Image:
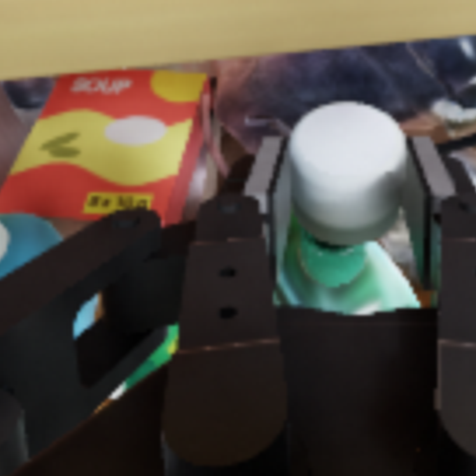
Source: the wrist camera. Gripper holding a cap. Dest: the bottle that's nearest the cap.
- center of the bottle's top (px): (333, 224)
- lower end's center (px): (346, 197)
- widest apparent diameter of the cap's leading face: 110 px
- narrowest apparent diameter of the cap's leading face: 89 px
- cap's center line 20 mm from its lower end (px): (346, 148)
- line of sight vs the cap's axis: 38 degrees
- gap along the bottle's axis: 29.2 mm
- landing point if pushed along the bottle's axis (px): (345, 245)
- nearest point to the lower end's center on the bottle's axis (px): (332, 175)

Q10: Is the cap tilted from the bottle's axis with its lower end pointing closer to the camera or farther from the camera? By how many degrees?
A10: closer, 8 degrees

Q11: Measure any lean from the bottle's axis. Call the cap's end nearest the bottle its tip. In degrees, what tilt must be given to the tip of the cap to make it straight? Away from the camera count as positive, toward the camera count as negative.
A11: +8°

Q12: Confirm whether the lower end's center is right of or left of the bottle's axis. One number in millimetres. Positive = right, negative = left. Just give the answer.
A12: 4.0

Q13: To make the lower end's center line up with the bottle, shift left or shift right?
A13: left

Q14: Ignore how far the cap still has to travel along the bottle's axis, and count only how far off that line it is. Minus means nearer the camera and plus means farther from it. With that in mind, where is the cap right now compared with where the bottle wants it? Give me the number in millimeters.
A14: -7.2 mm
